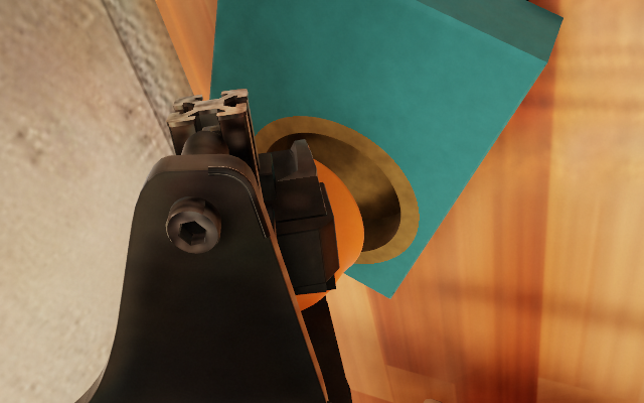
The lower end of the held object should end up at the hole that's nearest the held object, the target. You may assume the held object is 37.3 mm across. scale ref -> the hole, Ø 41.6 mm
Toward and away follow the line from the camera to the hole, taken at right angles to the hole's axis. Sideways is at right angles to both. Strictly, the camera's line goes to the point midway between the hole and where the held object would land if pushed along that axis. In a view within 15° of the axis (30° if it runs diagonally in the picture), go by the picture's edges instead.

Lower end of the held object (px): (305, 214)
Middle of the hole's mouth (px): (328, 196)
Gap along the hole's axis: 6.9 mm
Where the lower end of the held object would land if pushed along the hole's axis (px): (316, 198)

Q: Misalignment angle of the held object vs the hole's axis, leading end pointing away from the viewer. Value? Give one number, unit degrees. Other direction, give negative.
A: 7

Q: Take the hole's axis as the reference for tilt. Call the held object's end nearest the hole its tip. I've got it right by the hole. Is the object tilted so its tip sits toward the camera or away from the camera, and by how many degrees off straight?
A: Tip away from the camera, 7°

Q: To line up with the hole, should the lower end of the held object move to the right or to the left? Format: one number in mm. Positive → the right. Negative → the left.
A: 2.5

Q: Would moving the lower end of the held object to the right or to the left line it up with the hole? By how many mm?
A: Right, 2.5 mm

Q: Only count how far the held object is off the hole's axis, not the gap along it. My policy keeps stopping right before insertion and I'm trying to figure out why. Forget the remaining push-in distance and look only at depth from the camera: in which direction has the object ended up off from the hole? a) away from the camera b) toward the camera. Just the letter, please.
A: a

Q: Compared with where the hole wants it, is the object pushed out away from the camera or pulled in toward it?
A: Pushed out
